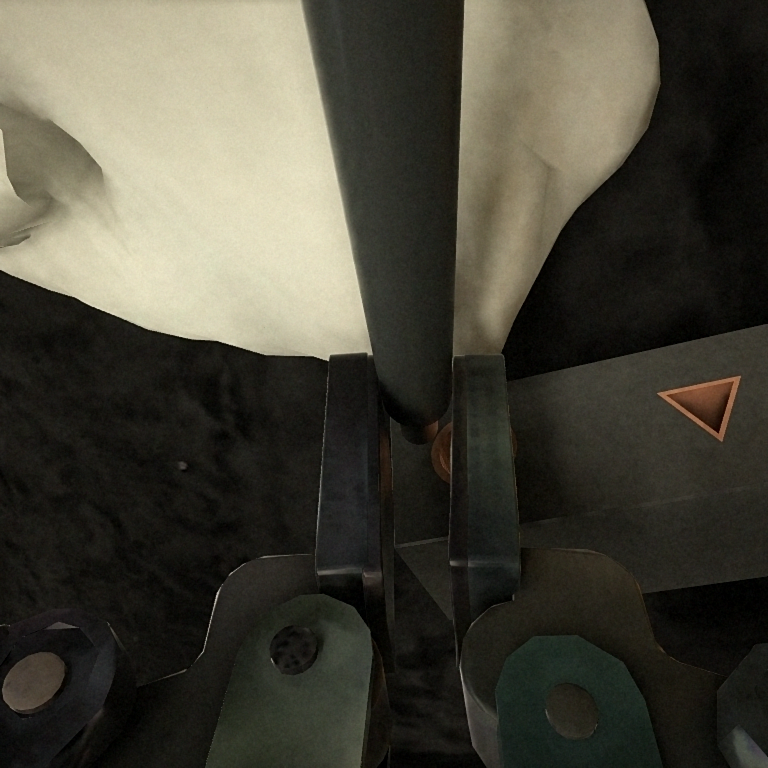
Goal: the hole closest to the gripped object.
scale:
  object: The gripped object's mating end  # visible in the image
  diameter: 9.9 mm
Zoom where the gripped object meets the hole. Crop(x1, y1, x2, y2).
crop(290, 210, 590, 510)
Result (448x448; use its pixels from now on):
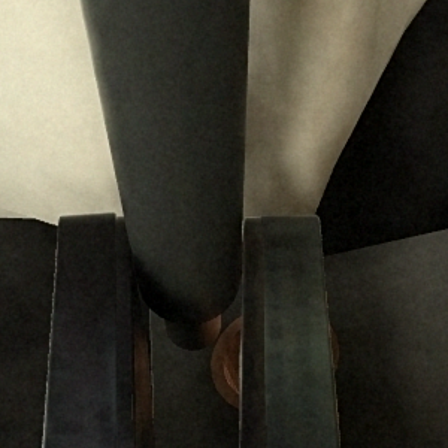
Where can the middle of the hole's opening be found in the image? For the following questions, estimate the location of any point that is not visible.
(273, 357)
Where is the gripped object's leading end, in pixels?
(192, 324)
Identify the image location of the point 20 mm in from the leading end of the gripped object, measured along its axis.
(186, 244)
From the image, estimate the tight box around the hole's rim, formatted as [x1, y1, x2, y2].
[223, 314, 326, 403]
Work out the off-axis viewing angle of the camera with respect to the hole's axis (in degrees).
34
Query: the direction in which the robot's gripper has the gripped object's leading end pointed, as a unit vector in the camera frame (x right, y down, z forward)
[0.08, 0.42, 0.90]
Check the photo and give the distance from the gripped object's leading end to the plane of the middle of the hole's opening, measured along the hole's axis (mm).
4.0
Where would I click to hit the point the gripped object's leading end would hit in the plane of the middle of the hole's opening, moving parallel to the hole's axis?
(203, 343)
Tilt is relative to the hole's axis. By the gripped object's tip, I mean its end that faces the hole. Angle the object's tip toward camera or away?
toward
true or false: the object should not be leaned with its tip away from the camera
true
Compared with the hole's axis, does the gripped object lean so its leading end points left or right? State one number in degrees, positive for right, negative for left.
-9
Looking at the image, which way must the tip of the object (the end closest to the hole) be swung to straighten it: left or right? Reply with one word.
right
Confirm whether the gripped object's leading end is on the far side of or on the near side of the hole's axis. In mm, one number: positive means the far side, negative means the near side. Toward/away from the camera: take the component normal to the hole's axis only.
5.6
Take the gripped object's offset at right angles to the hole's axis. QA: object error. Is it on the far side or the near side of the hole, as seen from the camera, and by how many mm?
Far side, 5.6 mm
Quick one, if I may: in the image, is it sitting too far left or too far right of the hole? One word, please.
left
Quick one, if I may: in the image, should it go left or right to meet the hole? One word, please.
right
